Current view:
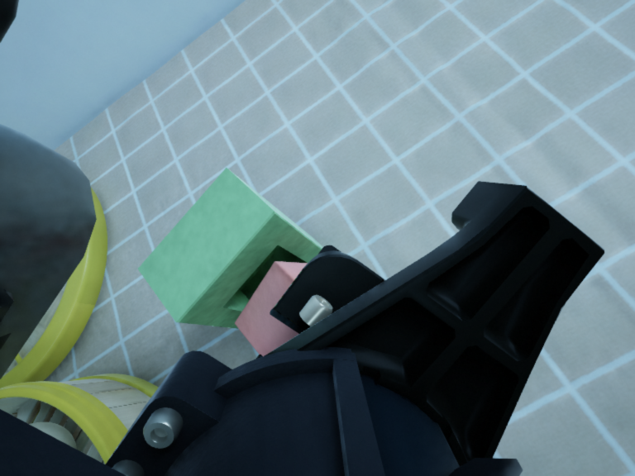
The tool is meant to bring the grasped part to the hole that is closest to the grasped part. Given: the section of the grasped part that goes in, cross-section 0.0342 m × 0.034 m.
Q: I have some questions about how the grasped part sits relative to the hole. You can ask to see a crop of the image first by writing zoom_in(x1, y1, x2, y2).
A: zoom_in(200, 190, 370, 360)
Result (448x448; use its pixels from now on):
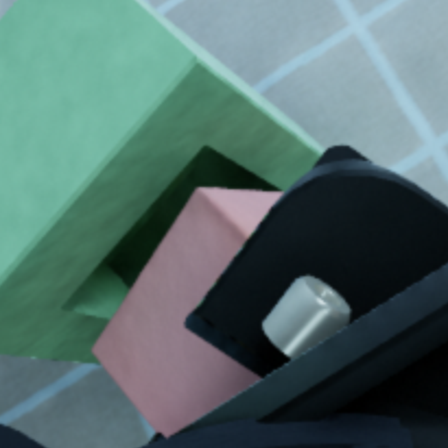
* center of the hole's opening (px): (182, 245)
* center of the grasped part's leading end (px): (205, 266)
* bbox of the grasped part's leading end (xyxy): [87, 184, 310, 350]
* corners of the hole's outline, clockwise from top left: (205, 143), (285, 192), (163, 329), (58, 309)
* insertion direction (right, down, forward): [-0.67, -0.60, 0.43]
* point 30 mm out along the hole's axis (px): (295, 365)
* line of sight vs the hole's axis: 64°
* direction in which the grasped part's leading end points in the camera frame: [-0.67, -0.59, 0.46]
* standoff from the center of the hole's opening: 0.7 cm
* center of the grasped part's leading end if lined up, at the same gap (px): (206, 271)
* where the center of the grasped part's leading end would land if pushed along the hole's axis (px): (181, 240)
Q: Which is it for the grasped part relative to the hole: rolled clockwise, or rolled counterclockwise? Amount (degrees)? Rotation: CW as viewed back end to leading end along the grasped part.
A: counterclockwise, 15°
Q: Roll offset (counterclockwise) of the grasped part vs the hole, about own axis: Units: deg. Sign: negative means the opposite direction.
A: 15
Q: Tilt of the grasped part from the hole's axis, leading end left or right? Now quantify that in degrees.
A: 0°
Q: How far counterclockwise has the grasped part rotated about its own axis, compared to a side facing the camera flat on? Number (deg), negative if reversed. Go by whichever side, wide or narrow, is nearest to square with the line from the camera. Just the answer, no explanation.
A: 27
